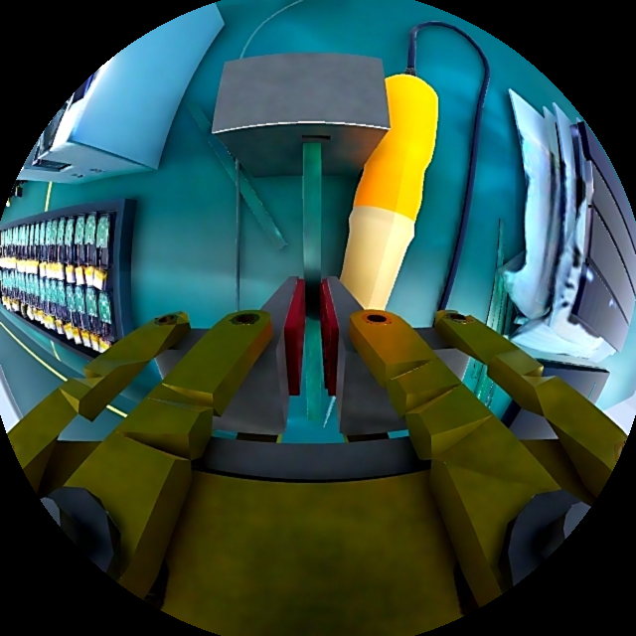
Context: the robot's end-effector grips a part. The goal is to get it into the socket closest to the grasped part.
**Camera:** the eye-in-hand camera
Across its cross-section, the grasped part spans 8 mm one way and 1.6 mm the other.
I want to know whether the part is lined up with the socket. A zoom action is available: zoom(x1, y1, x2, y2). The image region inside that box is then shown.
zoom(260, 90, 360, 190)
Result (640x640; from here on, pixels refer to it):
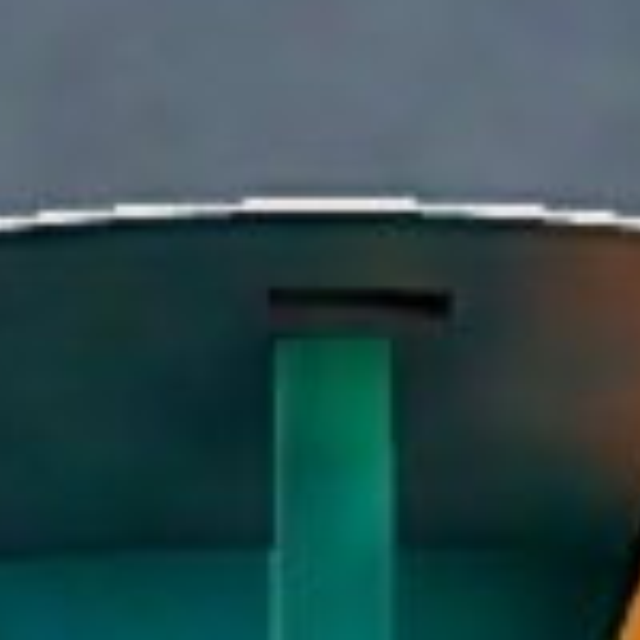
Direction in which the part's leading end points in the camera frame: [0.00, -0.93, -0.36]
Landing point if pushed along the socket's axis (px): [333, 332]
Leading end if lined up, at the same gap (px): [360, 318]
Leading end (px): [333, 339]
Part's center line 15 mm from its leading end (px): [333, 526]
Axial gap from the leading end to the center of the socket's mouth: 0.6 mm
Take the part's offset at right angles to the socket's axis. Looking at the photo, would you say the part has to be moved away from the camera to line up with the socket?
No
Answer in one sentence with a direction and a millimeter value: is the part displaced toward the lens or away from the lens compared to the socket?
It is displaced 3.6 mm away from the lens.
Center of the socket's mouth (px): [360, 311]
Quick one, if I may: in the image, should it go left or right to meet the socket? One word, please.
right
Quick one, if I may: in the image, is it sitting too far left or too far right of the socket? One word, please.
left
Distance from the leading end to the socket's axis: 4.1 mm
